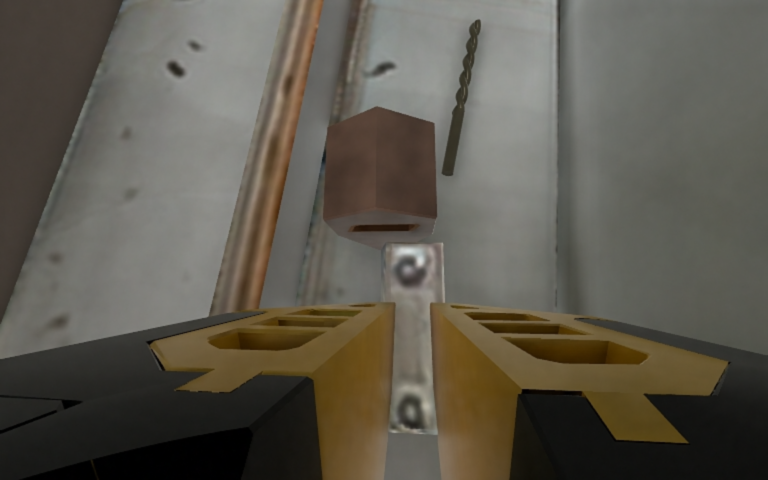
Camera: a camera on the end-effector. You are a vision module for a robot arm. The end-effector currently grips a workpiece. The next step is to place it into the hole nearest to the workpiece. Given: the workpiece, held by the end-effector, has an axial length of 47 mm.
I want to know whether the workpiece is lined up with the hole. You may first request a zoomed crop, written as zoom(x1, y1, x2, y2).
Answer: zoom(240, 110, 580, 450)
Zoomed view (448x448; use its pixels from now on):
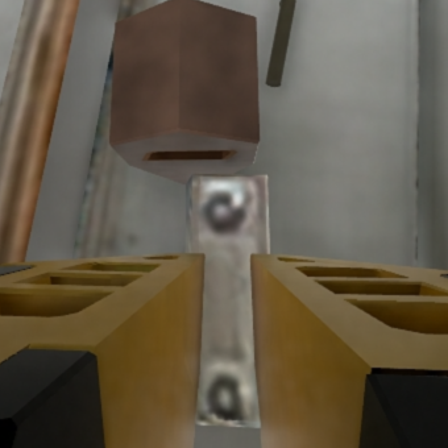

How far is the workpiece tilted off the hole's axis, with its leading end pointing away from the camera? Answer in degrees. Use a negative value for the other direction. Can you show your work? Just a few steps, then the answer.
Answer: If it were straight, the workpiece would be seen about 78° from end-on
It's seen about 77° from end-on
Its rear end leans 78 - 77 = 1° nearer to the camera, so its leading end points further from the camera
Answer: 1

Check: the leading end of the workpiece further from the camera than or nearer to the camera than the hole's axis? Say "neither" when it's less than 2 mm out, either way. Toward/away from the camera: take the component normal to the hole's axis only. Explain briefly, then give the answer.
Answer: Leading end at [225, 175], hole at [187, 155]
Gap along the axis ≈ 5.0 mm
Pushed straight in, it lands at [225, 151]
Its miss has a component of 4.3 px nearer to the camera
Scale that way ≈ 1.22 px/mm
Offset = 4.3 / 1.22 = 3.5 mm
Answer: Nearer
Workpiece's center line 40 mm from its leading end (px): [227, 389]
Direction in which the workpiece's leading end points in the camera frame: [0.01, -0.97, 0.24]
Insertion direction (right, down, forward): [0.01, -0.98, 0.22]
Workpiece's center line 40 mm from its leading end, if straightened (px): [227, 388]
